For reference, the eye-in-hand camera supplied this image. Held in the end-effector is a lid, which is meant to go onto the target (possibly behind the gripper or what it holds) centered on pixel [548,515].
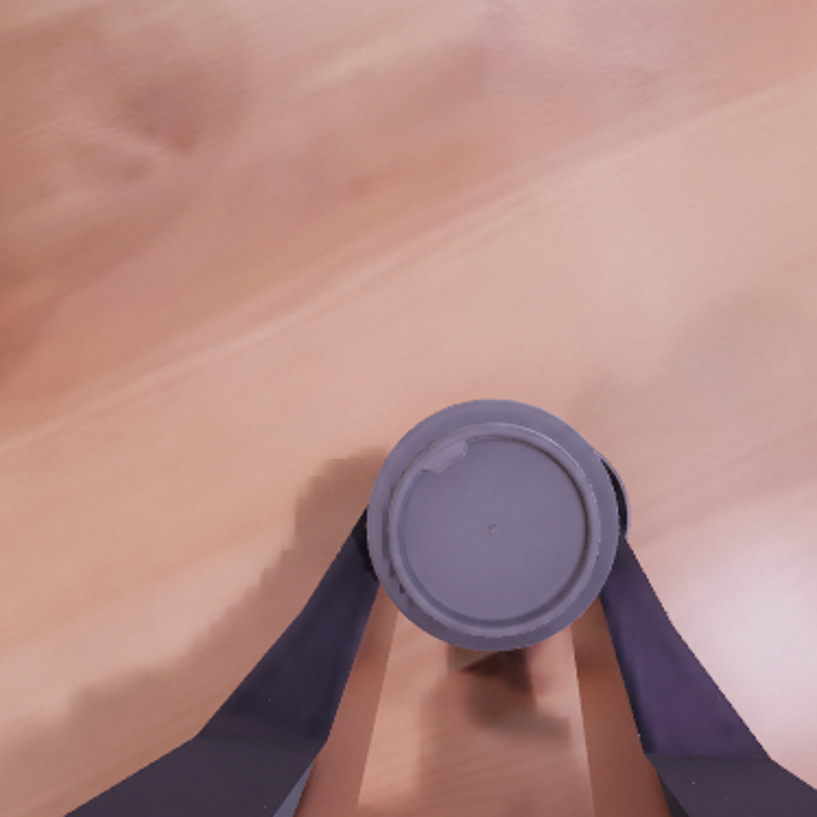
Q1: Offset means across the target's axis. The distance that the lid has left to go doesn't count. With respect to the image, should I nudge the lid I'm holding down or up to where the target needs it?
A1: up

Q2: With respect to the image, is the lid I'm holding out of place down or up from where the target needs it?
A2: down

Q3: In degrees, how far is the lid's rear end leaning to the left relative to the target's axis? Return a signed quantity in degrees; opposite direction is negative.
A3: -1

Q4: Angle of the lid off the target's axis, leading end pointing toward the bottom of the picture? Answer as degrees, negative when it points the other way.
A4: -13

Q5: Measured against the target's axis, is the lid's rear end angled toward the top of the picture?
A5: no
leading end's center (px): [492, 523]
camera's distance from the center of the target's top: 17.1 cm
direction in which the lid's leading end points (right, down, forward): [-0.03, -0.03, 1.00]
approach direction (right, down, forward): [0.00, 0.20, 0.98]
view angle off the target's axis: 6°

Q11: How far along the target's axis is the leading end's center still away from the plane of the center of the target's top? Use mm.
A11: Can't tell exactly from nearly end-on: roughly 31 to 49 mm. A side view would help.
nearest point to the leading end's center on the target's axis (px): [563, 494]
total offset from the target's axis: 11.2 mm
